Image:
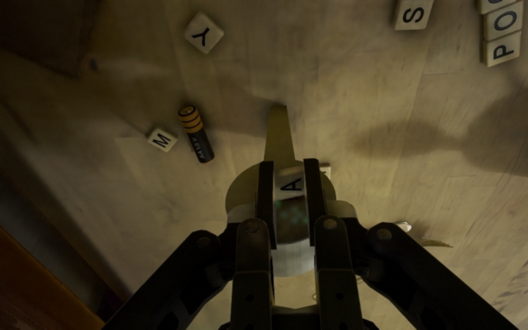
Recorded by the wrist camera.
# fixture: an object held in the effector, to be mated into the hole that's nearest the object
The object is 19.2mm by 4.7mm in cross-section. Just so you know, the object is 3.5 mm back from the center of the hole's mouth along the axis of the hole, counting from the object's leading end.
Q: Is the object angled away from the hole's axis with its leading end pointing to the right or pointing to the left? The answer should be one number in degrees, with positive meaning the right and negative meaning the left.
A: 0

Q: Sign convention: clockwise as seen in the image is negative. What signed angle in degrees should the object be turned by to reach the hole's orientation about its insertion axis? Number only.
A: -13

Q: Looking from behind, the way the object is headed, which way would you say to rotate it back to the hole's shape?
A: Clockwise.
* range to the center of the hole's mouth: 18.3 cm
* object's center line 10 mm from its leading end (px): (288, 183)

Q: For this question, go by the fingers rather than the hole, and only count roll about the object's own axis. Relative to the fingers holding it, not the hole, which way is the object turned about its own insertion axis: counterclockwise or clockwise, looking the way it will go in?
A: Counterclockwise
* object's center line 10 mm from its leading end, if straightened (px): (288, 182)
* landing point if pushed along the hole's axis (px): (289, 199)
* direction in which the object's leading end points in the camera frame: [0.09, 0.69, 0.72]
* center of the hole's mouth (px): (279, 196)

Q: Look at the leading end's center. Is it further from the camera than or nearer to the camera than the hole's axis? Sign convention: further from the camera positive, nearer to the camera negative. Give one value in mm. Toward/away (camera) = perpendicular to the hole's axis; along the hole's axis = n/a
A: -3

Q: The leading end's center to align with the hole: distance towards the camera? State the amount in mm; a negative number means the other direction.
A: -3
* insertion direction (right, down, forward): [0.10, 0.71, 0.69]
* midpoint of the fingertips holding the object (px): (289, 173)
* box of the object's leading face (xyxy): [271, 188, 308, 202]
